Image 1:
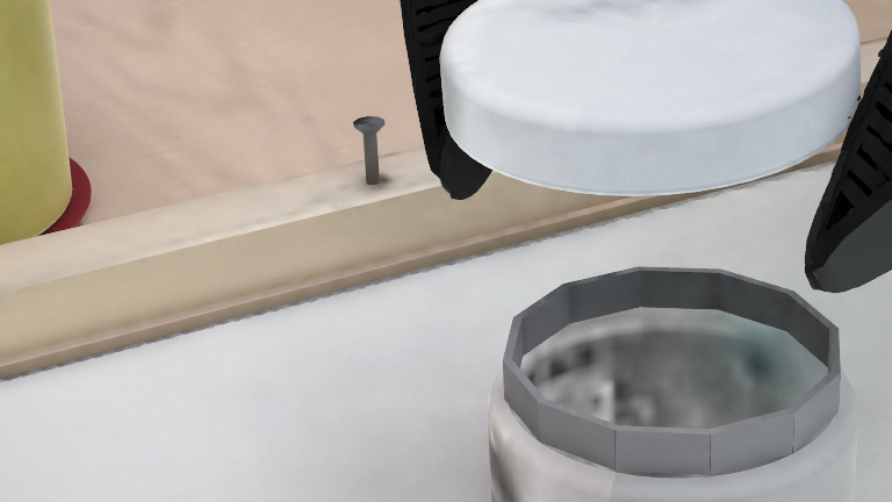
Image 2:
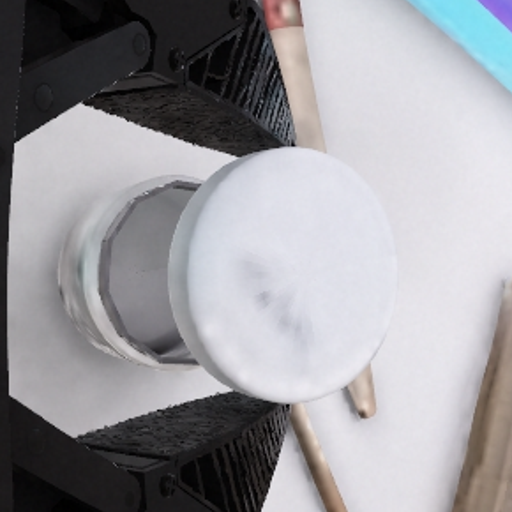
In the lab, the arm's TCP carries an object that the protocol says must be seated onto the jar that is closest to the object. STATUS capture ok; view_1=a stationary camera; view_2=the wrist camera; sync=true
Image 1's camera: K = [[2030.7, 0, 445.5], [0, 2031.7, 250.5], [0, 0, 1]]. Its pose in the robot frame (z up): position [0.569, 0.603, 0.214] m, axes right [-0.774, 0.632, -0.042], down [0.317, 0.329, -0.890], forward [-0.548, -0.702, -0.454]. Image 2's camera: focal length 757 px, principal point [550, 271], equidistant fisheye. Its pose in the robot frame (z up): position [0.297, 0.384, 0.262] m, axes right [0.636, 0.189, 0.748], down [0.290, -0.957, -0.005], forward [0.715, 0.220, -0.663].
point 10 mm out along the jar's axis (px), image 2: [203, 273]
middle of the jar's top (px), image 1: [671, 343]
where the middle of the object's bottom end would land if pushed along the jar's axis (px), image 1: [649, 361]

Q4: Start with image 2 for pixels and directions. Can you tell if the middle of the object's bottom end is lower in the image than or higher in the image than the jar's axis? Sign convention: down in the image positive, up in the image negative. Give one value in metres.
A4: +0.0005

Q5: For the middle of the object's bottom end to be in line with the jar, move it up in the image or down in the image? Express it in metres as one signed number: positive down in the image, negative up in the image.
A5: -0.0005
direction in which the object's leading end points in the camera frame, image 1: [0.09, 0.87, 0.49]

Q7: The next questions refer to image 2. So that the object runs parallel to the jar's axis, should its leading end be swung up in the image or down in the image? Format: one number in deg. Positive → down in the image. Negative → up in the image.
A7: +1
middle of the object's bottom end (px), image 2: [280, 275]
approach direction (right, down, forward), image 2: [-0.75, 0.00, 0.66]

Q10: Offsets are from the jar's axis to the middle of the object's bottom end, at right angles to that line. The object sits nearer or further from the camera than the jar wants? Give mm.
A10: Further, 6.5 mm.

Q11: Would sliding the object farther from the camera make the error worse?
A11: Yes
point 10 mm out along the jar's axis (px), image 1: [672, 287]
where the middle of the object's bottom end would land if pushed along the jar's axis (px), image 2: [210, 275]
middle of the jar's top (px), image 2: [190, 273]
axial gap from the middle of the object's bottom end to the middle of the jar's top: 0.0438 m
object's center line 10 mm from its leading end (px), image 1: [647, 34]
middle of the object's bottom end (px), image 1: [650, 98]
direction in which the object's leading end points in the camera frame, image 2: [-0.79, -0.01, 0.62]

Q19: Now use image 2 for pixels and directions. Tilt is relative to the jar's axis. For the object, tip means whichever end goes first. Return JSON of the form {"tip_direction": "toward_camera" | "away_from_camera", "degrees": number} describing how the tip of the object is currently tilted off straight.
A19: {"tip_direction": "toward_camera", "degrees": 4}

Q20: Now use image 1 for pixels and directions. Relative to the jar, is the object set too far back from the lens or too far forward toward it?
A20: Too far forward toward the lens, 5.5 mm.

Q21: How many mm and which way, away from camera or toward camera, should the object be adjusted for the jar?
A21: 5.5 mm away from the camera.
